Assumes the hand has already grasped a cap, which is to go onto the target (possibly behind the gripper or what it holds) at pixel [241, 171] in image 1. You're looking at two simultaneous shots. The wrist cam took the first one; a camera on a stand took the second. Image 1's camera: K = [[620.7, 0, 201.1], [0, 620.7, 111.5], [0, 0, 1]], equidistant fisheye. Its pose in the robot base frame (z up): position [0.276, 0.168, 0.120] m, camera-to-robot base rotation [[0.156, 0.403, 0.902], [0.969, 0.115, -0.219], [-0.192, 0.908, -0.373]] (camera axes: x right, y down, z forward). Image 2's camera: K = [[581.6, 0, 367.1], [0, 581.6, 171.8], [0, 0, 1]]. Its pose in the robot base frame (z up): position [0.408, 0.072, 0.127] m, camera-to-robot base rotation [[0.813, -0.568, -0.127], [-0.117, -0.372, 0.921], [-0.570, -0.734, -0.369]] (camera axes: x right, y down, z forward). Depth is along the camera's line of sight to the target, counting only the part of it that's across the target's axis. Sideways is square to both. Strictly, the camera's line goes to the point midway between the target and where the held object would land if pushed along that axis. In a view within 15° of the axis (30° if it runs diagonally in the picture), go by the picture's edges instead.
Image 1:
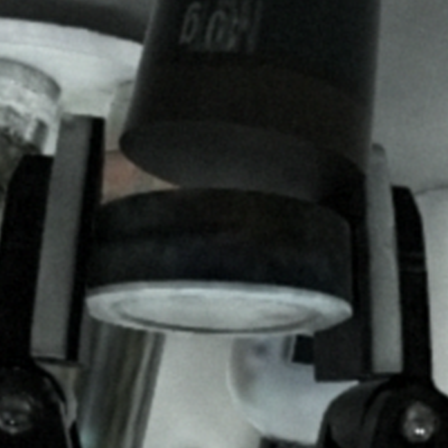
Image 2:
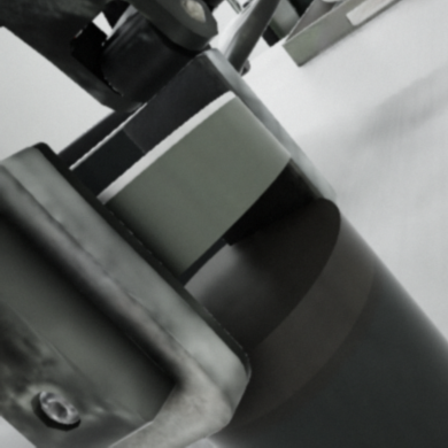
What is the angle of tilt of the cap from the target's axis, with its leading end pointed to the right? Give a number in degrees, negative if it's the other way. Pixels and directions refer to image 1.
-8
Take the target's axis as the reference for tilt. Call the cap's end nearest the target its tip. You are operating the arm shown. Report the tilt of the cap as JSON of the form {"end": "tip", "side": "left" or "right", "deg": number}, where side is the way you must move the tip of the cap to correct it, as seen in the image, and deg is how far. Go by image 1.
{"end": "tip", "side": "right", "deg": 8}
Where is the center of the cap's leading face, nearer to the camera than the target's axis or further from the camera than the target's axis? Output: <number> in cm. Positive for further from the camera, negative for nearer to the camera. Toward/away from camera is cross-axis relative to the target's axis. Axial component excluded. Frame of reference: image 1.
0.0
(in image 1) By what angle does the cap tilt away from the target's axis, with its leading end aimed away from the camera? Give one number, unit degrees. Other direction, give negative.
+6
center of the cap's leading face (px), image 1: (218, 235)
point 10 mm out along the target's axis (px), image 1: (230, 232)
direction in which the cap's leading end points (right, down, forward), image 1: [0.05, -0.88, 0.48]
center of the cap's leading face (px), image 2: (191, 243)
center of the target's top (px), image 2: (239, 284)
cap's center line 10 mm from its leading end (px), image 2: (143, 195)
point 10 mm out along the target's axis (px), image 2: (197, 241)
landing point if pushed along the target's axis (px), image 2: (238, 290)
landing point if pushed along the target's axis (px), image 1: (230, 169)
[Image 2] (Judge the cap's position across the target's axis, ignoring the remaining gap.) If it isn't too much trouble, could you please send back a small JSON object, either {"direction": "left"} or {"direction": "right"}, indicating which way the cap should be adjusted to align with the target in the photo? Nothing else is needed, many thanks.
{"direction": "right"}
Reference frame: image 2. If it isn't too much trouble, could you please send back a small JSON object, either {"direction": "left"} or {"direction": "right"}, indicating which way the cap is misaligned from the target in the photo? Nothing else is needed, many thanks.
{"direction": "left"}
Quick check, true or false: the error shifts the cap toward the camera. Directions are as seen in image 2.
True
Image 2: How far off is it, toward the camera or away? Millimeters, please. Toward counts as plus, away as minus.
+1 mm
